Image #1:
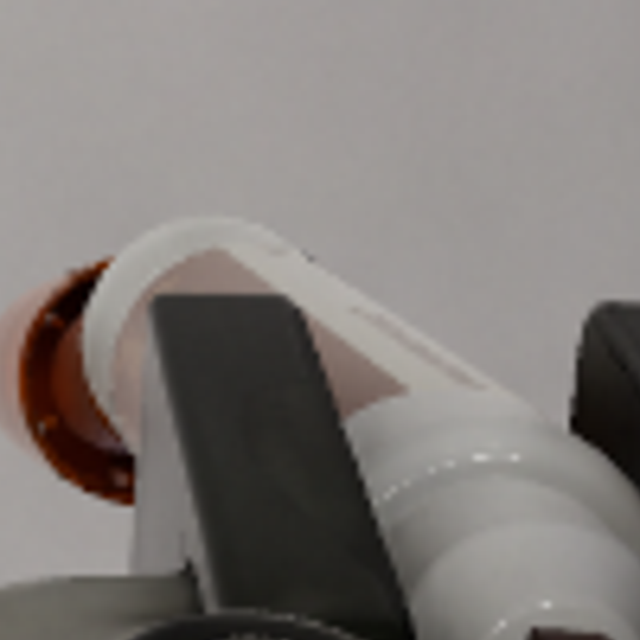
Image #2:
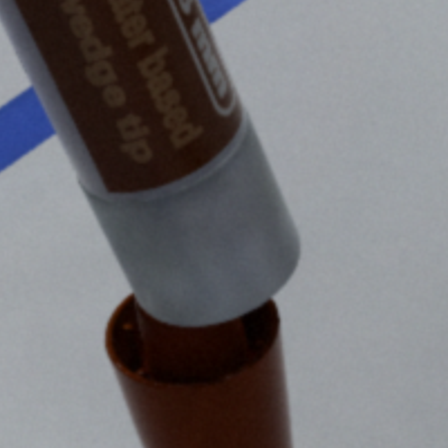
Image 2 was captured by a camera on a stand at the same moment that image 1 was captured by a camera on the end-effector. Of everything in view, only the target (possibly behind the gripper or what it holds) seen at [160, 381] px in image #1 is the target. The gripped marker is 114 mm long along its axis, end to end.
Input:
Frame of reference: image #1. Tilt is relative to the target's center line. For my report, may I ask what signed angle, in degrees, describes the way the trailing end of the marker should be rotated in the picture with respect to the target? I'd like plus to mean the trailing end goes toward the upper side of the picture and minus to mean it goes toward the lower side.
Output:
+7°

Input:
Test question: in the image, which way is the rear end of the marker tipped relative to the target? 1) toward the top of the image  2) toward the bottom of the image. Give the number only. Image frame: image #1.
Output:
2

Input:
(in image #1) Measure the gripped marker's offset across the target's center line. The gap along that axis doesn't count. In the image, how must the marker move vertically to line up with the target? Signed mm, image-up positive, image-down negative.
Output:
-2.9 mm

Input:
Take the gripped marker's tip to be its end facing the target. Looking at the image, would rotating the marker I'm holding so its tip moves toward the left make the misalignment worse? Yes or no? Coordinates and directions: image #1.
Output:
No

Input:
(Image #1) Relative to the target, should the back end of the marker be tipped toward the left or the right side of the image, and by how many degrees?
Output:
Toward the right side, 6 degrees

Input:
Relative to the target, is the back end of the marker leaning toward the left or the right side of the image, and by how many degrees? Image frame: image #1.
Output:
Toward the left side, 6 degrees

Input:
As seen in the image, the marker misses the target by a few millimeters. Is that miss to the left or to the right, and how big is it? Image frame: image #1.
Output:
To the right, 2.8 mm
